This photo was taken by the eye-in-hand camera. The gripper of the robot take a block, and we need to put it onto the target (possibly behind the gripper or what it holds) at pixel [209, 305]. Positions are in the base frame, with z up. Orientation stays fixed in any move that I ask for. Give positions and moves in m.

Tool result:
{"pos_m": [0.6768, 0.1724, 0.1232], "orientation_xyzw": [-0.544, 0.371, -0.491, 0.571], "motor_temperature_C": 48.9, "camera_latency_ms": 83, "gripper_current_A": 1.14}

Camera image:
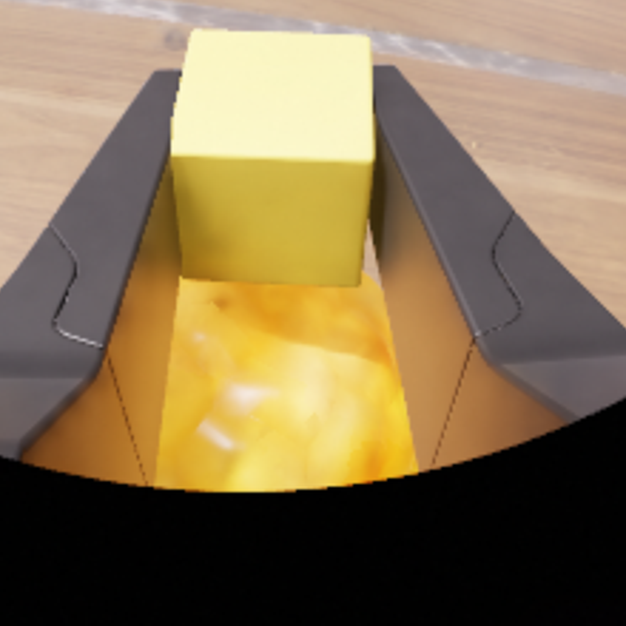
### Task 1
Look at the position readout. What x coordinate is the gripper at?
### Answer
0.6768 m
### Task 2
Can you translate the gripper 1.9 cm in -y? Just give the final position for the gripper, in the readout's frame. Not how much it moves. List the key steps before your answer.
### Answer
Now at [0.6768, 0.1724, 0.1232]
Move by [0.0000, -0.0190, 0.0000]
x: 0.6768 + 0.0000 = 0.6768
y: 0.1724 - 0.0190 = 0.1534
z: 0.1232 + 0.0000 = 0.1232
Final answer: [0.6768, 0.1534, 0.1232]
